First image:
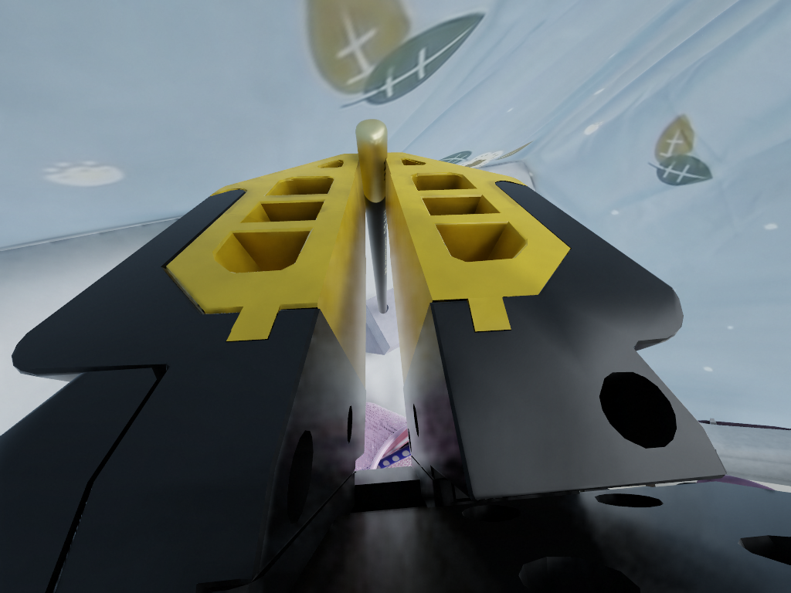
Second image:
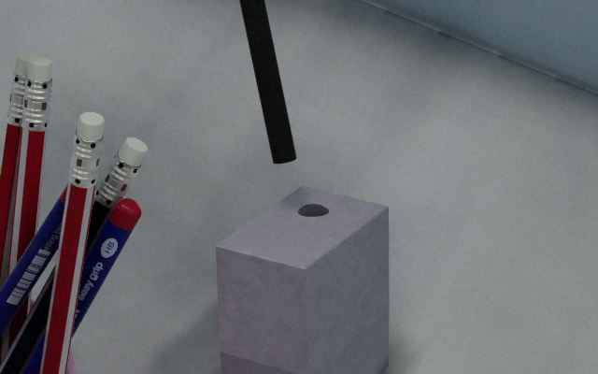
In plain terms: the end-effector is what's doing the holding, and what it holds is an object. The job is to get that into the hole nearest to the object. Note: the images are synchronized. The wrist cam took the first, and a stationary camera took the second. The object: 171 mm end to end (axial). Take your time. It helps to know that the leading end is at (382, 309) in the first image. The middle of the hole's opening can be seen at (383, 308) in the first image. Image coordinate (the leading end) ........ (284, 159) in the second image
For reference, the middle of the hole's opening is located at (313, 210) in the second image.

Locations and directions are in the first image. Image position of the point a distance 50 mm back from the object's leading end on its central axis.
(381, 291)
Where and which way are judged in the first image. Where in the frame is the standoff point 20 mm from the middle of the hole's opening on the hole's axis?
(386, 300)
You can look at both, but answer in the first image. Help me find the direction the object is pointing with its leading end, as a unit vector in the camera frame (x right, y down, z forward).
[-0.03, 0.28, 0.96]
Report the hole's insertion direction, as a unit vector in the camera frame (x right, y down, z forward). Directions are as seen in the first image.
[-0.18, 0.38, 0.91]
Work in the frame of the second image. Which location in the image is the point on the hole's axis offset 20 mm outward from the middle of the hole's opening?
(312, 149)
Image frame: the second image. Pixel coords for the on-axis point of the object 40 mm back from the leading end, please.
(258, 32)
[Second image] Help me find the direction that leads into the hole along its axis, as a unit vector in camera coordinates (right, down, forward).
[0.02, 0.91, 0.42]
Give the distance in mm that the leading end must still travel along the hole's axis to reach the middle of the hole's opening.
17.4 mm
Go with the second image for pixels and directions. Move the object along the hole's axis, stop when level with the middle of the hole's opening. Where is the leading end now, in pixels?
(286, 212)
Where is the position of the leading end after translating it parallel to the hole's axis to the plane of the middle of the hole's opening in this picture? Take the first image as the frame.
(379, 315)
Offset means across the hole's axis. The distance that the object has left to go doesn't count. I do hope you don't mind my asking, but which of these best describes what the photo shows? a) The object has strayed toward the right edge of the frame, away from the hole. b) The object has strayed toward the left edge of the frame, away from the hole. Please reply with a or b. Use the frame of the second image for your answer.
b
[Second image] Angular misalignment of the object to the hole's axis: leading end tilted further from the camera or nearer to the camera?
Nearer
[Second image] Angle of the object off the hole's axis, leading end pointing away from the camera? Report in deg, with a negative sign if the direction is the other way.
-4.6
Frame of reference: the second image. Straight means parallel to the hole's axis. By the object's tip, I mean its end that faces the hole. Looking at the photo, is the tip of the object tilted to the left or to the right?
To the right.
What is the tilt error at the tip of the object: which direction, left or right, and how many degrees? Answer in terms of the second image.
Right, 9.7°
